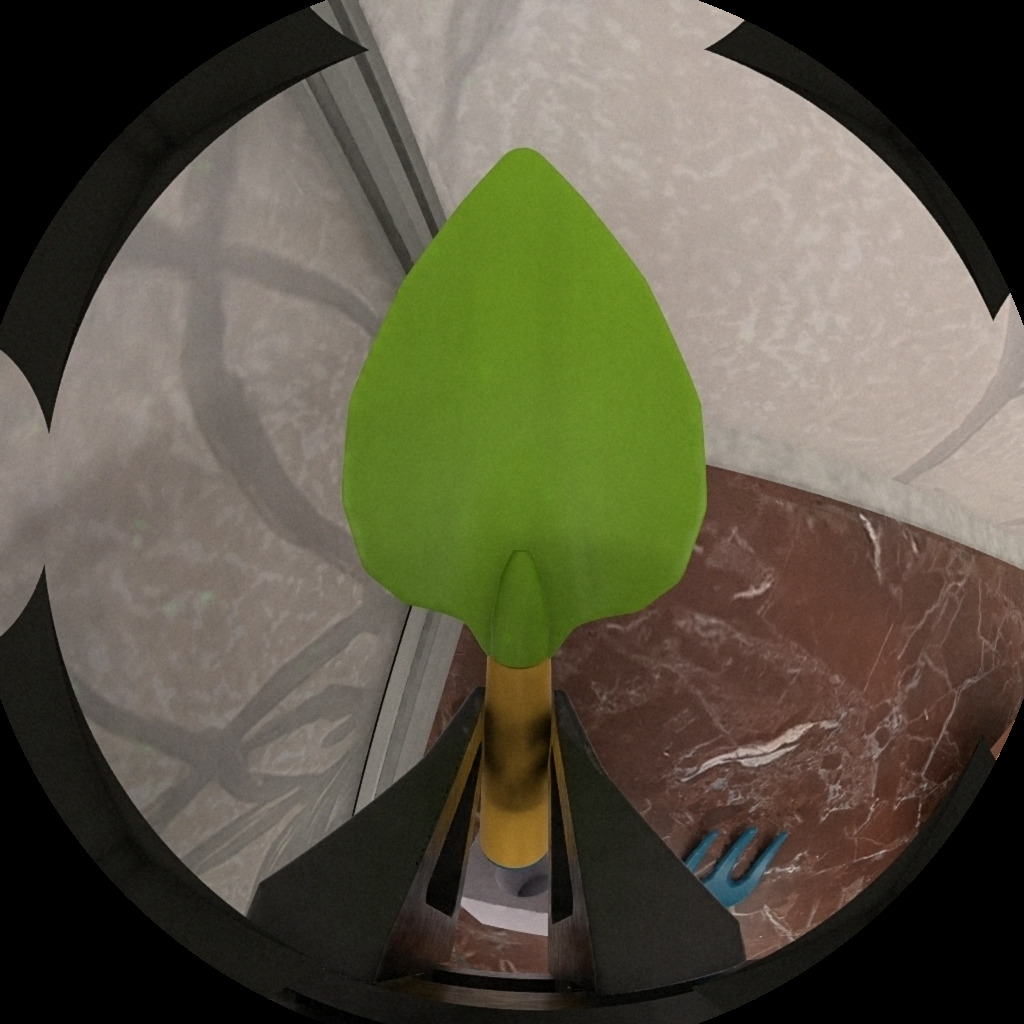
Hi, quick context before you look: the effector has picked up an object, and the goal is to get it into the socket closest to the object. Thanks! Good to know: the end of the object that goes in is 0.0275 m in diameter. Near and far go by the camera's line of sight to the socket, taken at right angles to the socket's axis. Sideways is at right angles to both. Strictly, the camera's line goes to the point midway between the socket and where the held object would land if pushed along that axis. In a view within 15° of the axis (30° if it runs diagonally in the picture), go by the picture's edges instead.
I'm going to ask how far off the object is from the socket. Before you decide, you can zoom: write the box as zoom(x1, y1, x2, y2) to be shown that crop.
zoom(310, 660, 640, 990)
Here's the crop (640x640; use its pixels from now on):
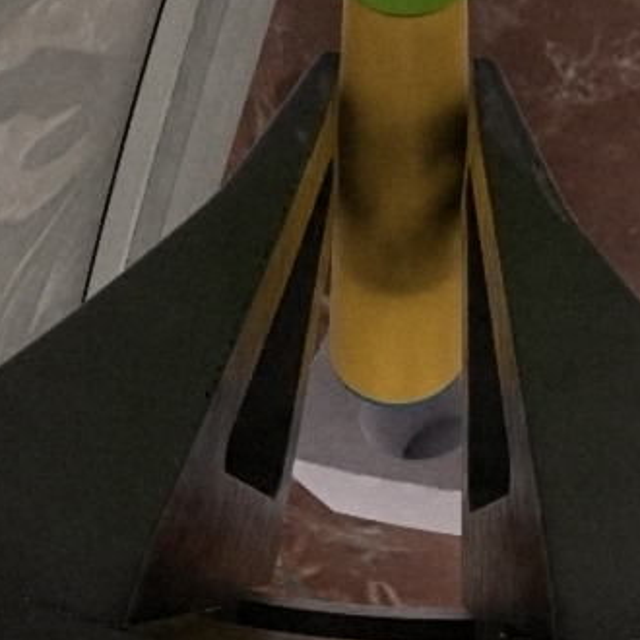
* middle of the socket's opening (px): x=421, y=407
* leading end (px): x=397, y=357
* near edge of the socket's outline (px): x=449, y=451
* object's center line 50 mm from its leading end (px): x=400, y=239
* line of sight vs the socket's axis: 28 degrees
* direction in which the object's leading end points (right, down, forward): [0.00, 0.97, 0.26]
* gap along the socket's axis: 21 mm
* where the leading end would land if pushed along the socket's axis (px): x=420, y=396
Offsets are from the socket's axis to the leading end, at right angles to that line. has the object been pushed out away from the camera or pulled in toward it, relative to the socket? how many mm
pushed out away from the camera, 3 mm
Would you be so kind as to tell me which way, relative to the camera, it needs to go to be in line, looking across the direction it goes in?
Toward the camera
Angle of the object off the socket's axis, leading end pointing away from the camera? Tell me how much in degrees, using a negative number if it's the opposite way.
10
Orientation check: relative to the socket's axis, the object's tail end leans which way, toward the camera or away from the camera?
toward
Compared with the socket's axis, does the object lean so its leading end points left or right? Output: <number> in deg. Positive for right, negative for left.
-11
